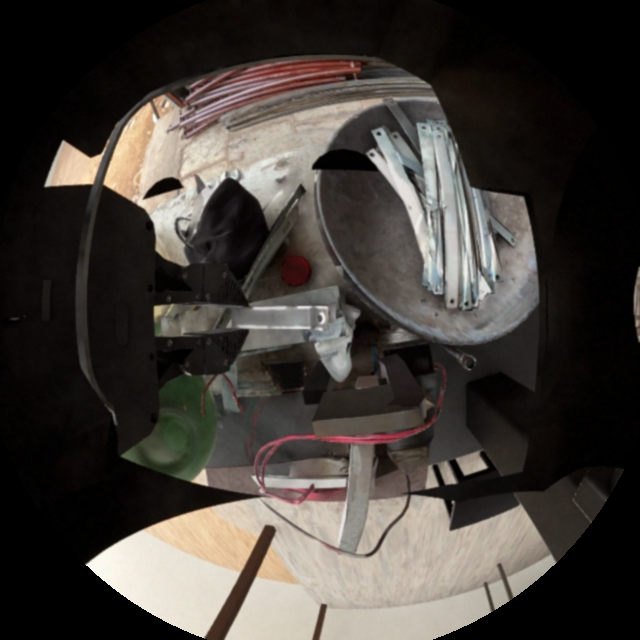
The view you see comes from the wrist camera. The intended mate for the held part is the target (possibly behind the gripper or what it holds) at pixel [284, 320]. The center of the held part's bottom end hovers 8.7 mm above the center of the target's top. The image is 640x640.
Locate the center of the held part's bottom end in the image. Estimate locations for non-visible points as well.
(291, 313)

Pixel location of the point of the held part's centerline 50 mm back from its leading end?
(282, 317)

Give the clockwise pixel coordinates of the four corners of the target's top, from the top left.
(231, 307), (337, 285), (346, 336), (240, 351)

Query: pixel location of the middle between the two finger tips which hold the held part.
(234, 317)

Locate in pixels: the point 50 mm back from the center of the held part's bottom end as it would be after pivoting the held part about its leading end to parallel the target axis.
(273, 316)

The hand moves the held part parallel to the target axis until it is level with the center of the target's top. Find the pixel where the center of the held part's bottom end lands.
(293, 313)

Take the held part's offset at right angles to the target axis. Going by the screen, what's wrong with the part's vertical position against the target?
It's high

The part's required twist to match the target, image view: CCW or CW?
CCW

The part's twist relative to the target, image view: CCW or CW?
CW

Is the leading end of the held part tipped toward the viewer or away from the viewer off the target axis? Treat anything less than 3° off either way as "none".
Away

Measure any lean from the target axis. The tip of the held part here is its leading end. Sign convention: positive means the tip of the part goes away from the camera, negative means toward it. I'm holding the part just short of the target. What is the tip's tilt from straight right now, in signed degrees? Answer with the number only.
8

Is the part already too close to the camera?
Yes

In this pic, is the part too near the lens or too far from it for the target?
Too near
